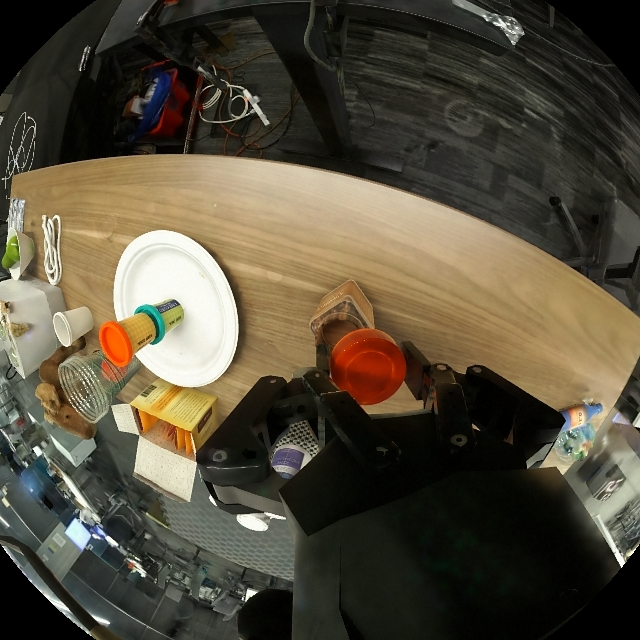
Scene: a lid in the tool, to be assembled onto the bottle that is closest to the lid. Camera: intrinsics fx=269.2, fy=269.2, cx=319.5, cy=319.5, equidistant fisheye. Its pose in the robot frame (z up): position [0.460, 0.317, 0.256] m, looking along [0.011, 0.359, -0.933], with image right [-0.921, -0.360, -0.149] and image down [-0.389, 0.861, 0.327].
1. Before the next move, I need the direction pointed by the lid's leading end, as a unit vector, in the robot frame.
[0.13, 0.12, -0.98]
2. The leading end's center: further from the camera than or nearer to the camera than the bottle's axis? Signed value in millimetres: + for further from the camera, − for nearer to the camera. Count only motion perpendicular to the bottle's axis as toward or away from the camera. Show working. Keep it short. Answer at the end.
Leading end at (365, 362), bottle at (339, 342)
Gap along the axis ≈ 32.8 mm
Pushed straight on, it lands at (365, 341)
Its miss has a component of 3.1 px nearer to the camera
Scale that way ≈ 1.25 px/mm
Offset = 3.1 / 1.25 = 2.5 mm
=> -2.5
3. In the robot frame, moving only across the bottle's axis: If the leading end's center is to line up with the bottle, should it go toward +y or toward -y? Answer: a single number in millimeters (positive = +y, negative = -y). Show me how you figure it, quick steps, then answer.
Move to the right ≈ -18.6 mm, along [-0.95, -0.32, 0.00]
Move further from the camera ≈ 2.5 mm, along [-0.32, 0.95, 0.00]
y: -18.6 × -0.32 + 2.5 × 0.95 = 8.3 mm
=> 8.3
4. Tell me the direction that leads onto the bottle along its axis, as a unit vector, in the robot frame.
[0.00, 0.00, -1.00]
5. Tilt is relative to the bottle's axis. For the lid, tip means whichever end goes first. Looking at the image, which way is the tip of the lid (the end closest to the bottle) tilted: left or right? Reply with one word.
left
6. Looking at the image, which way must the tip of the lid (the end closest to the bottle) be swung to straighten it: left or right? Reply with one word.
right
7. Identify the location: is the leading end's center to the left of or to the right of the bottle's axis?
right
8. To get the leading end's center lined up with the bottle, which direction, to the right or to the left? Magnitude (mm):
left, 18.6 mm
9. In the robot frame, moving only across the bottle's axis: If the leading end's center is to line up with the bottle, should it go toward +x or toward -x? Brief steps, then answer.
Move to the right ≈ -18.6 mm, along [-0.95, -0.32, 0.00]
Move further from the camera ≈ 2.5 mm, along [-0.32, 0.95, 0.00]
x: -18.6 × -0.95 + 2.5 × -0.32 = 16.9 mm
=> +x
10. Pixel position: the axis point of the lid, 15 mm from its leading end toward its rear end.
(369, 373)
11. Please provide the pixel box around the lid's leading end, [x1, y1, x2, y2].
[329, 328, 399, 393]
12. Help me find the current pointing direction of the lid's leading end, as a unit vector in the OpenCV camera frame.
[-0.02, -0.27, 0.96]
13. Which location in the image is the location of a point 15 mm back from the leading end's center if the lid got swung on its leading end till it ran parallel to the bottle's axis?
(365, 374)
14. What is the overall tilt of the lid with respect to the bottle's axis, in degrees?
10 deg
